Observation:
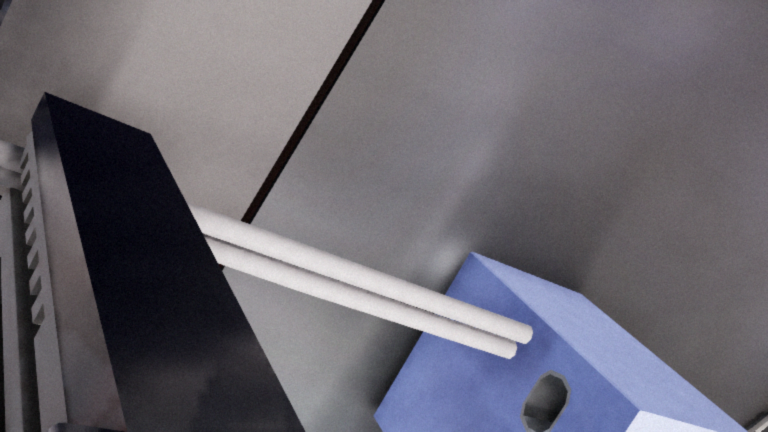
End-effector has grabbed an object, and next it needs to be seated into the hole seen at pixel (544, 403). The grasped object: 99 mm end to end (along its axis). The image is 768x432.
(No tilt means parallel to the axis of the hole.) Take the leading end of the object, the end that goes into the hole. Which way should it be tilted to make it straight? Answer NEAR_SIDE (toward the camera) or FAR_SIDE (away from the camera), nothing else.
FAR_SIDE
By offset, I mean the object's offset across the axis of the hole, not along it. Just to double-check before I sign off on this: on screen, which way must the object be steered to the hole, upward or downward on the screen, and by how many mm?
Downward, 8 mm
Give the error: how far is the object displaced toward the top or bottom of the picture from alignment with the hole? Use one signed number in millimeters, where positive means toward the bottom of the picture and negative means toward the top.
-8 mm
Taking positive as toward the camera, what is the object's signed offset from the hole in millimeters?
-2 mm
